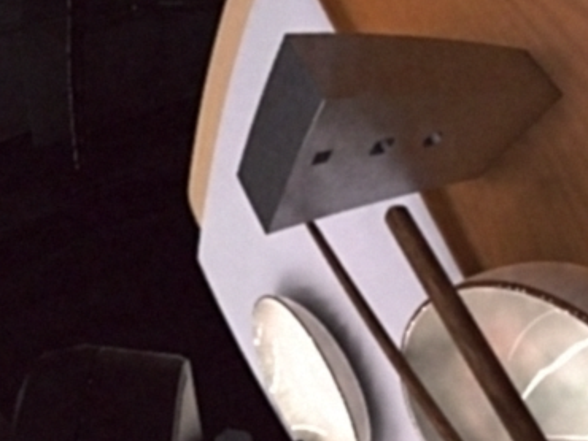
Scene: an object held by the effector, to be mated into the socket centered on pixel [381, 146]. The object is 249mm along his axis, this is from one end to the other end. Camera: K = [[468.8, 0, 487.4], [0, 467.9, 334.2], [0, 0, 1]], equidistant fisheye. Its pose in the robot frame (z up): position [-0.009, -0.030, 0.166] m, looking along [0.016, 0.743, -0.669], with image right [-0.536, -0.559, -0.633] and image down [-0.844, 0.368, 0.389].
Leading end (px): (394, 211)
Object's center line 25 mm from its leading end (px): (436, 283)
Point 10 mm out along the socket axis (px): (398, 172)
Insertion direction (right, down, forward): [-0.54, -0.84, 0.02]
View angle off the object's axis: 54°
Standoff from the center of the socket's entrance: 21.7 mm
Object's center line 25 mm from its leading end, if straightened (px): (442, 288)
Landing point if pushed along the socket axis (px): (357, 152)
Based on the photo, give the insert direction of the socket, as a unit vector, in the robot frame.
[1.00, 0.00, 0.00]
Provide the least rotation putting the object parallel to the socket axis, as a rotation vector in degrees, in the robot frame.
[0, -11, -11]
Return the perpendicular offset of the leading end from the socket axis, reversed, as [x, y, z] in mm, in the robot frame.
[0.0, -0.4, -8.8]
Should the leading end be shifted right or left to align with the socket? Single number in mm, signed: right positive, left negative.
6.8
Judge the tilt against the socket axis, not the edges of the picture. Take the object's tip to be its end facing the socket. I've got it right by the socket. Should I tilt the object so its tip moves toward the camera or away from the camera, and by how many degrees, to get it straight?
Tip toward the camera, 16°
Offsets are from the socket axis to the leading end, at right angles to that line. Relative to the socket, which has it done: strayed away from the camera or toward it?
toward
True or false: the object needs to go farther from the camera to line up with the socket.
True
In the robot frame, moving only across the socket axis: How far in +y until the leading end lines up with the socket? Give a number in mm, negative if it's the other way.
-0.4
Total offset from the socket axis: 8.8 mm
